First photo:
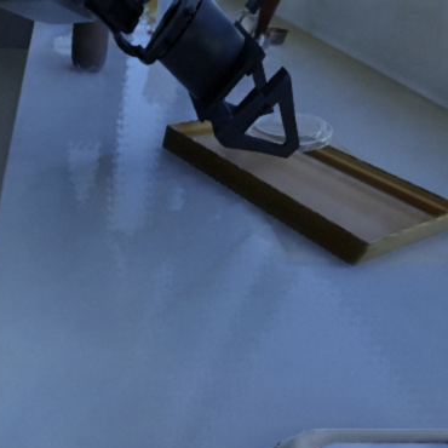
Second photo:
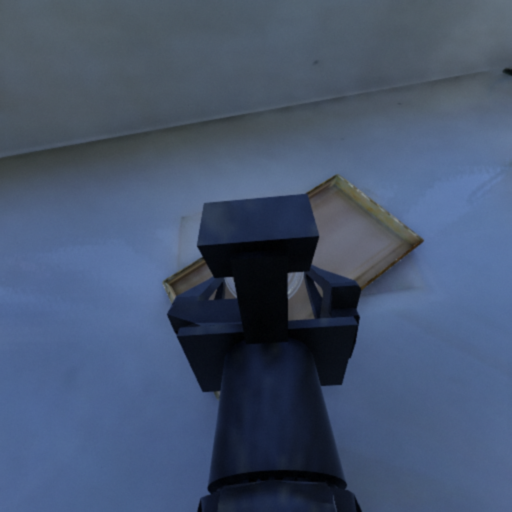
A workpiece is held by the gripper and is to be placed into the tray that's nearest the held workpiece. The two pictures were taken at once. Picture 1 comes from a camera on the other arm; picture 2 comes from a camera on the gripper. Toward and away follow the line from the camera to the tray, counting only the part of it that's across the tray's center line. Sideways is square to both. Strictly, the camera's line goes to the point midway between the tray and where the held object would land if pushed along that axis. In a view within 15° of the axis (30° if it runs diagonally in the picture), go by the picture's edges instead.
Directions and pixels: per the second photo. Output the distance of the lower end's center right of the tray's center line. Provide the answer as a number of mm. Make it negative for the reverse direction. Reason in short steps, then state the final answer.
Lower end at (263, 266), tray at (292, 261)
Gap along the axis ≈ 13.4 mm
Pushed straight in, it lands at (263, 270)
Its miss has a component of 28.3 px left
Scale that way ≈ 0.87 px/mm
Offset = 28.3 / 0.87 = 32.5 mm
Answer: -32.5
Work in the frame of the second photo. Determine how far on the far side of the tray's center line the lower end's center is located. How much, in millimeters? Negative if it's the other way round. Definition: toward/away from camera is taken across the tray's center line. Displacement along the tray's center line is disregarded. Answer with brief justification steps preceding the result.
The second photo: lower end at (263, 266), tray at (292, 261)
The first photo: lower end at (285, 135), tray at (296, 162)
Let g be the gap along the axis, d the offset away from the second photo's camera, and s the offset to the right in the second photo
s ≈ -32.5 mm
In the second photo it looks -11.1 mm out along the axis: 0.41 g + 0.9 d + 0.15 s = -11.1
In the first photo it looks 21.4 mm out along the axis: 0.95 g + 0.1 d - 0.3 s = 21.4
Solving: g = 13.6 mm, d = -13.1 mm
Answer: -13.1
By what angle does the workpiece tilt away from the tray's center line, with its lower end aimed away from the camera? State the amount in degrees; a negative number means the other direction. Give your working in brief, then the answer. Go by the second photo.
If it were straight, the workpiece would be seen about 23° from end-on
It's seen about 17° from end-on
Its tail end leans 23 - 17 = 6° towards the camera, so its lower end points away from the camera
Answer: 6
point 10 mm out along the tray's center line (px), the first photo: (301, 152)
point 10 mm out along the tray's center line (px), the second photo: (293, 257)
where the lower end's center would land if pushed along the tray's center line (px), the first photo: (279, 149)
